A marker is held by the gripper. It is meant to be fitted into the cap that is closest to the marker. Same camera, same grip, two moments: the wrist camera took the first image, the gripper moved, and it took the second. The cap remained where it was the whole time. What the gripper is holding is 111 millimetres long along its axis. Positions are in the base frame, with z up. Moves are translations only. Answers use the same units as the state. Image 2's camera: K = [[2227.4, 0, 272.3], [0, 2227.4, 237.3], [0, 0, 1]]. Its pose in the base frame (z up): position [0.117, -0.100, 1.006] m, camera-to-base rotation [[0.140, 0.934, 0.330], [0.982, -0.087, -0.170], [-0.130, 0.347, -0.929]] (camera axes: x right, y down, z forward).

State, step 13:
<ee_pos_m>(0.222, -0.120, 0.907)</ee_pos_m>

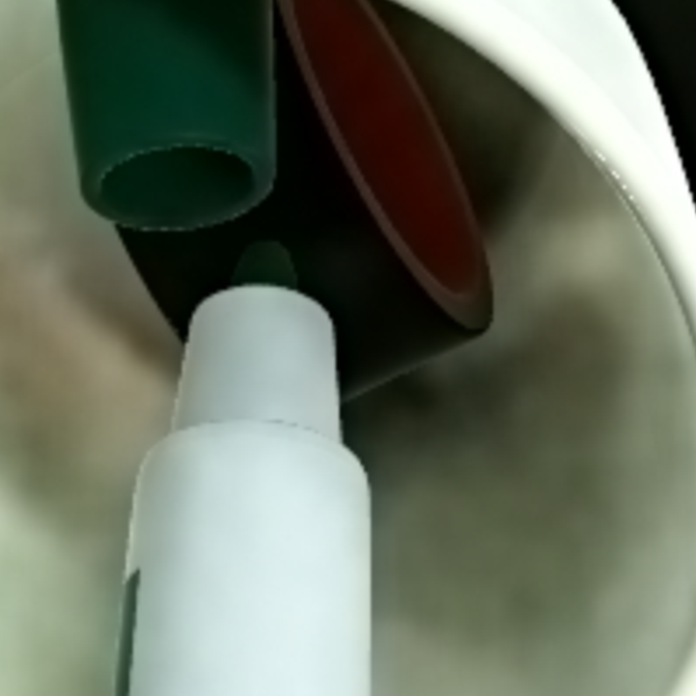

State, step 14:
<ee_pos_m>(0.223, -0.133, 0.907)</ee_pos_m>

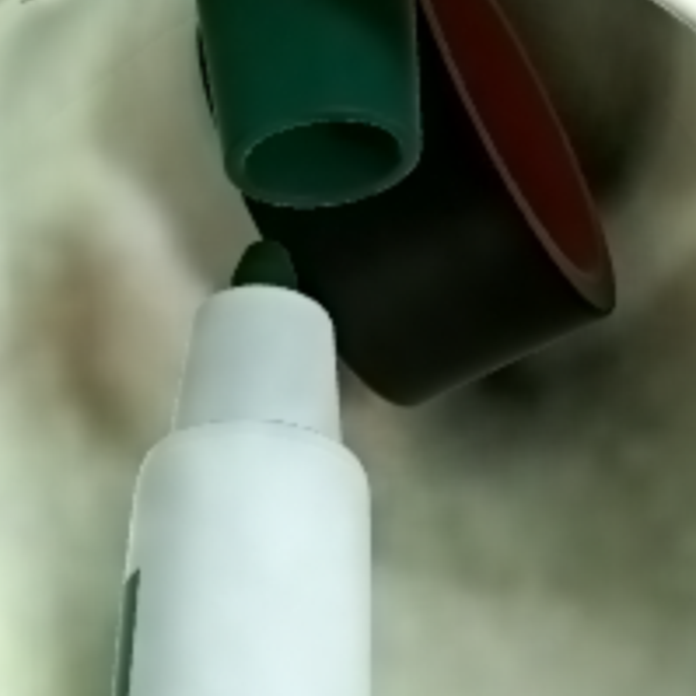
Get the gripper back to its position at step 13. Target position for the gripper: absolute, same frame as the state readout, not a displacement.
(0.222, -0.120, 0.907)
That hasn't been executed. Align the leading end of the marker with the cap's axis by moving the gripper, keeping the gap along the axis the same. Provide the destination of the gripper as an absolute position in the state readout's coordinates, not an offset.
(0.226, -0.129, 0.904)
